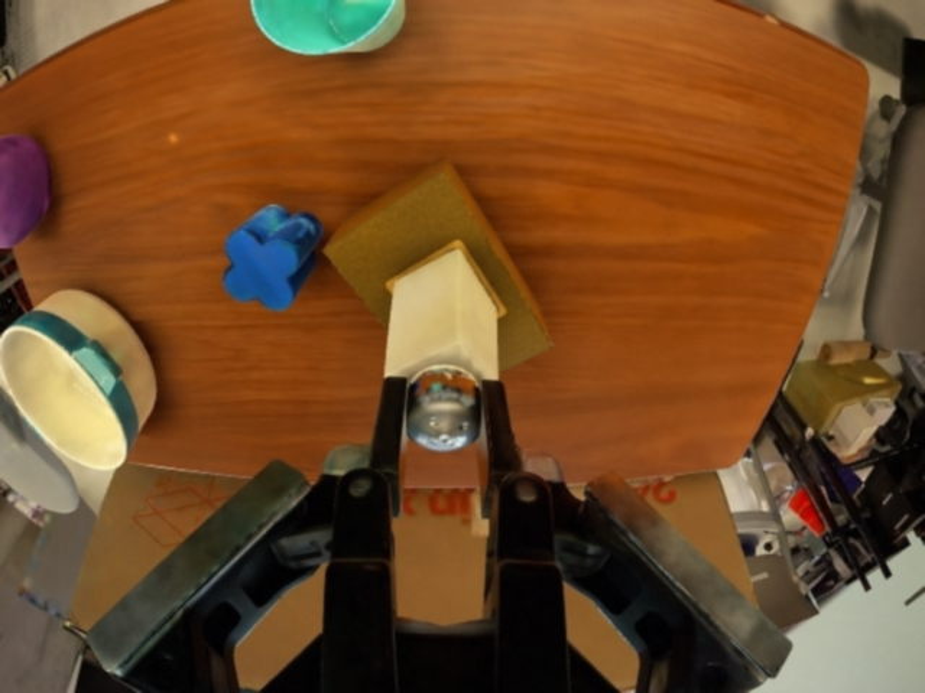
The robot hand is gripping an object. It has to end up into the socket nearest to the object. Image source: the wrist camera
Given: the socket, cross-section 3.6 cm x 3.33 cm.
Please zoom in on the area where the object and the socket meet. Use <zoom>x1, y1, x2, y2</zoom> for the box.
<zoom>280, 190, 600, 510</zoom>
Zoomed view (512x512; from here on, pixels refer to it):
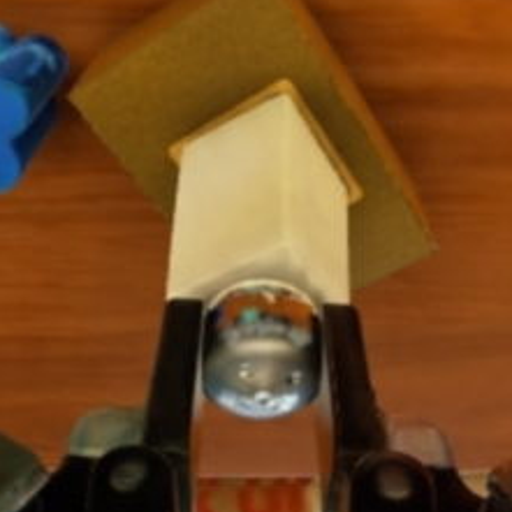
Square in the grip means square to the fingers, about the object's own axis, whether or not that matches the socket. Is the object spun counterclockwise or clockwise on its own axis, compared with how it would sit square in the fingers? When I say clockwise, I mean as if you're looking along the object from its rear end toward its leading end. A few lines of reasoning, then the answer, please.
Across its leading end, its midline runs from [215, 192] to [318, 141]
Square in the fingers, that would run from [206, 164] to [325, 170]
So it's rolled about 34° counterclockwise
=> counterclockwise
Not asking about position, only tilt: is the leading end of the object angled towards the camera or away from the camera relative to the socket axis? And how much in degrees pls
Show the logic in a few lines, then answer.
If it were straight, the object would be seen about 27° from end-on
It's seen about 31° from end-on
Its rear end leans 31 - 27 = 4° away from the camera, so its leading end points towards the camera
=> towards, 4°
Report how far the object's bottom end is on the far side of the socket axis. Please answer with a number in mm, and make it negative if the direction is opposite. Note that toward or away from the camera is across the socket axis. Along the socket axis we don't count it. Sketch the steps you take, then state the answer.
Leading end at [266, 167], socket at [267, 173]
Gap along the axis ≈ 2.2 mm
Pushed straight in, it lands at [266, 163]
Its miss has a component of 9.2 px towards the camera
Scale that way ≈ 3.3 px/mm
Offset = 9.2 / 3.3 = 2.8 mm
=> -2.8
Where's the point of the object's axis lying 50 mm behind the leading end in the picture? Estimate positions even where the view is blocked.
[263, 292]
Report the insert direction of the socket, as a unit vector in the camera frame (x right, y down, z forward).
[-0.02, -0.56, 0.83]
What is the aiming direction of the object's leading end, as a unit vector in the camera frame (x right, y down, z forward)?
[-0.02, -0.61, 0.79]
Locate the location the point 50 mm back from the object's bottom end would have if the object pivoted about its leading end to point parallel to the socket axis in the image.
[263, 279]
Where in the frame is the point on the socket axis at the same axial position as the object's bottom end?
[266, 176]
